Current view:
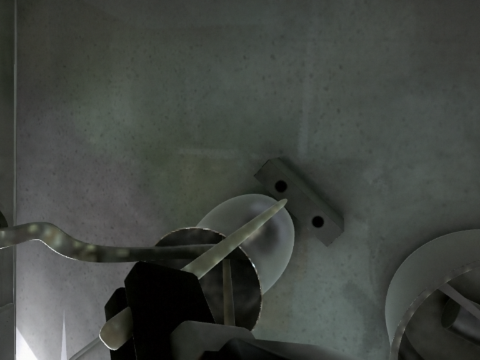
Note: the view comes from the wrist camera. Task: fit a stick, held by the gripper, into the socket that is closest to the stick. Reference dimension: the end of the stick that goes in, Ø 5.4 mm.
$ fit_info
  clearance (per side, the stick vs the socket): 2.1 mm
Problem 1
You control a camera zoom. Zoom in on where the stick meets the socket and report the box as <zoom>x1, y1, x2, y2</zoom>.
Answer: <zoom>240, 150, 340, 250</zoom>
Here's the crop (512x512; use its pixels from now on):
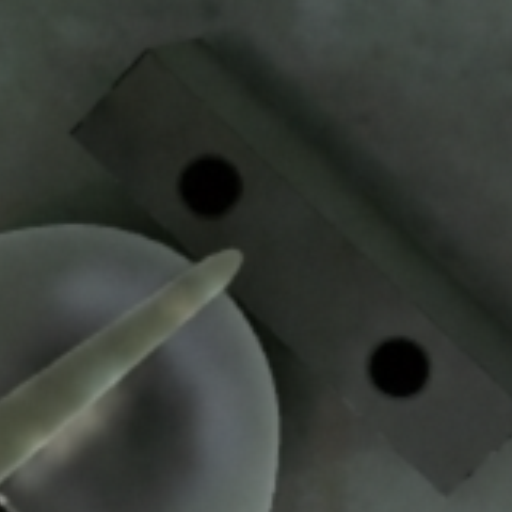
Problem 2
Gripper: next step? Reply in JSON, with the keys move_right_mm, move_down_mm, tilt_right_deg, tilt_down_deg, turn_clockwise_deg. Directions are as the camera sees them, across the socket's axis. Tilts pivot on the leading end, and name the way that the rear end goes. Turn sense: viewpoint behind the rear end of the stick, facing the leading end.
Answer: {"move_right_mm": -6.1, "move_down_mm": -10.1, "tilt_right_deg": 2, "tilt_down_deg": 1, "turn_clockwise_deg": 0}
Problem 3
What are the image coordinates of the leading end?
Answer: [235, 256]
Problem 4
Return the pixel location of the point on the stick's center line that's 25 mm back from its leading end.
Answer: [206, 279]
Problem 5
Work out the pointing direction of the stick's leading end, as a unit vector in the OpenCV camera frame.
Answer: [0.30, -0.09, 0.95]
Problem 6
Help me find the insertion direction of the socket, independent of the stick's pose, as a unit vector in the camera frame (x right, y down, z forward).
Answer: [0.27, -0.10, 0.96]
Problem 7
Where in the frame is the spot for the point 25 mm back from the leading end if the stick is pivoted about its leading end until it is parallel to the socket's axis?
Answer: [210, 282]
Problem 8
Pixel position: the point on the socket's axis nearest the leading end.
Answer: [199, 193]
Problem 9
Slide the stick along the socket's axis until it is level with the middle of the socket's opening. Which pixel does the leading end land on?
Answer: [244, 247]
